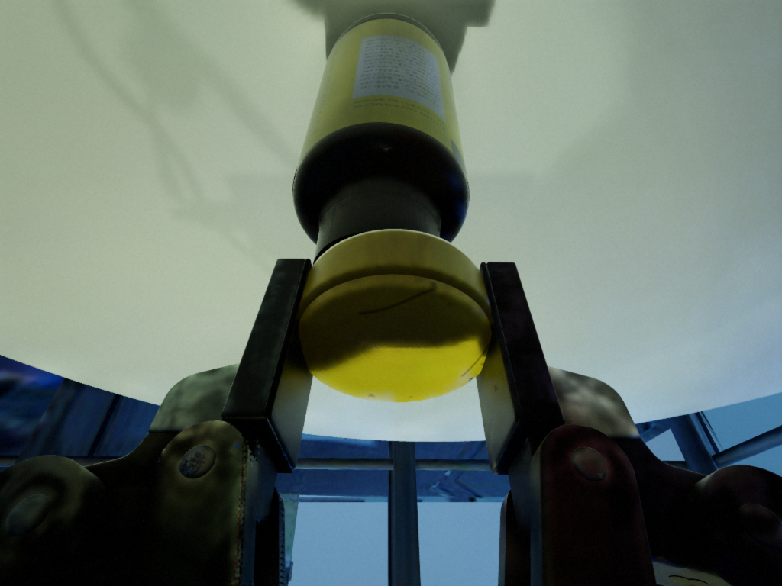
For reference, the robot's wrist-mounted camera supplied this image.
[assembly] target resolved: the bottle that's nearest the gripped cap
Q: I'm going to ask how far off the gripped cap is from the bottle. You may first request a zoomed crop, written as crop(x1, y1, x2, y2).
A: crop(270, 170, 560, 460)
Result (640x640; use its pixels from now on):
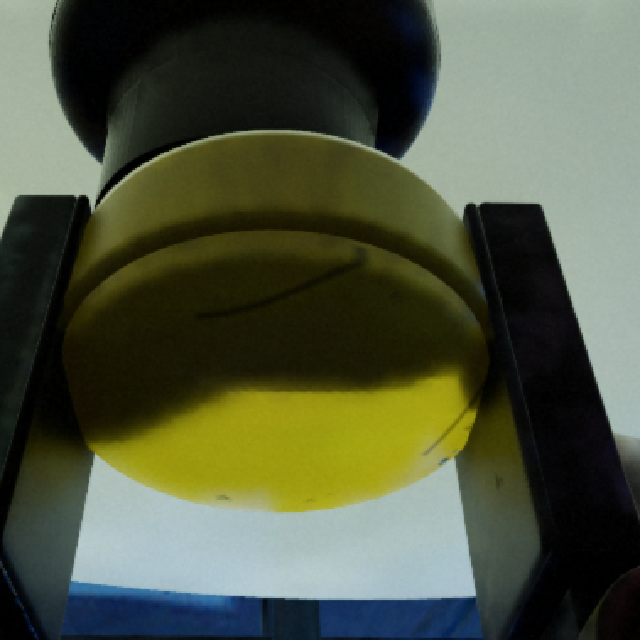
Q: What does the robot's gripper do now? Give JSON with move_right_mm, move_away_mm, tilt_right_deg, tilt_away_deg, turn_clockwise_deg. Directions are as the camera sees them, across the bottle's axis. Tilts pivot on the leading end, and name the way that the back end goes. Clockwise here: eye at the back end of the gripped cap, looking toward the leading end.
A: {"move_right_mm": -4.2, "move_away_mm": 2.6, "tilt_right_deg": 0, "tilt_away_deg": 7, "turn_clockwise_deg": 0}
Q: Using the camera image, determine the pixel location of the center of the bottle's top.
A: (237, 240)
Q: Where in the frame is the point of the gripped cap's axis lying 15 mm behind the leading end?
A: (273, 411)
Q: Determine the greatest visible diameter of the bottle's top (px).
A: 289 px
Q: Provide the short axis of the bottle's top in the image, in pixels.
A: 187 px
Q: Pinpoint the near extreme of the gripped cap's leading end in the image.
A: (283, 129)
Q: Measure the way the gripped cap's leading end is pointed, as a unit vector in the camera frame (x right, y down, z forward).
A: [0.02, -0.71, 0.70]
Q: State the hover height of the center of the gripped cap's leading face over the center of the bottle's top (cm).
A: 0.9 cm
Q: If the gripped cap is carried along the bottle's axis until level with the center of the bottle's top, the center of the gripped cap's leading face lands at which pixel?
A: (275, 226)
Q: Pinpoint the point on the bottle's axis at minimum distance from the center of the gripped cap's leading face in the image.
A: (234, 303)
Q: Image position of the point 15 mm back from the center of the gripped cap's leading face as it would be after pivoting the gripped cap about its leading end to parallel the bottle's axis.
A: (274, 421)
